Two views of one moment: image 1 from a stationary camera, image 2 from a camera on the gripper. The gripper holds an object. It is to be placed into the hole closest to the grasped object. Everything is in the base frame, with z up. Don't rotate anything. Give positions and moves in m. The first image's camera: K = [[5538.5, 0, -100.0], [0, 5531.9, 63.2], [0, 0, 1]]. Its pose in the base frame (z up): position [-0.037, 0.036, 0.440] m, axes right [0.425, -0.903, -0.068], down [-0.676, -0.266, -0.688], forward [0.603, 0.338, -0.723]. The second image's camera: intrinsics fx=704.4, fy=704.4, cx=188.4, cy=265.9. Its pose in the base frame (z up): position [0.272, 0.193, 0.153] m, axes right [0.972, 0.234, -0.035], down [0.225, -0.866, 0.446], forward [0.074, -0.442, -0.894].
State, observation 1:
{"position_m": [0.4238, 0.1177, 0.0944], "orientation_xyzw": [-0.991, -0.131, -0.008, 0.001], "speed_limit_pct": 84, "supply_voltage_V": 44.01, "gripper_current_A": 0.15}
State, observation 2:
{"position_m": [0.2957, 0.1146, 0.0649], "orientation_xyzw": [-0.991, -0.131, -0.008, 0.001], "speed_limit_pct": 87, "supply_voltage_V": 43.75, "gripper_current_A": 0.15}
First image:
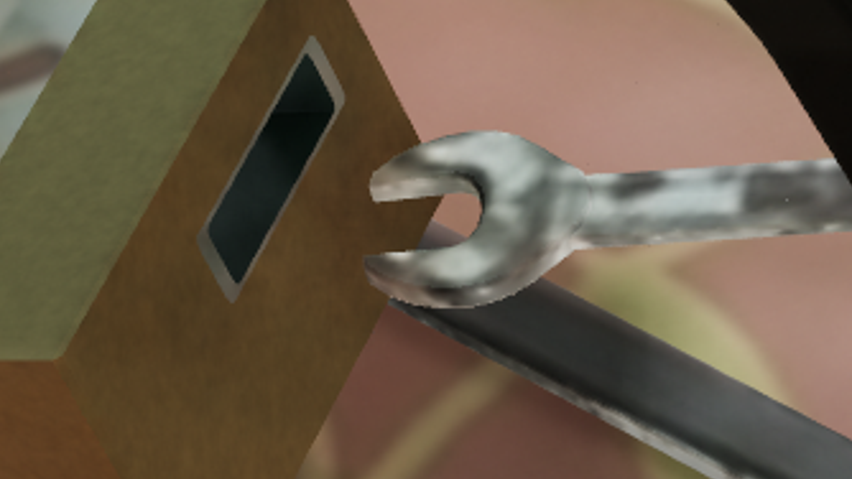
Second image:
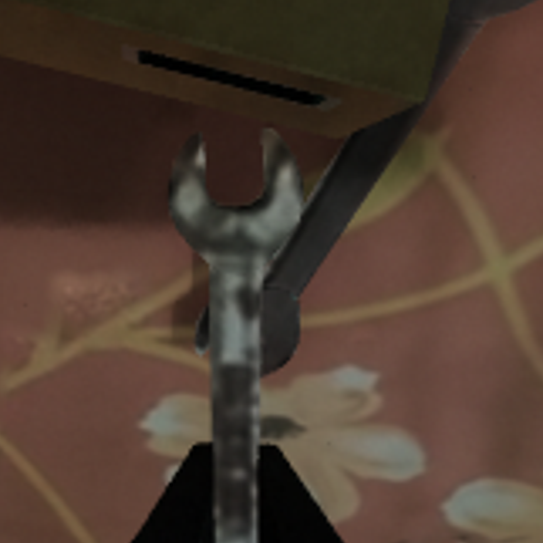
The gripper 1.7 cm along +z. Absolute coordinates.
[0.2957, 0.1146, 0.0819]

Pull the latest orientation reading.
[-0.991, -0.131, -0.008, 0.001]
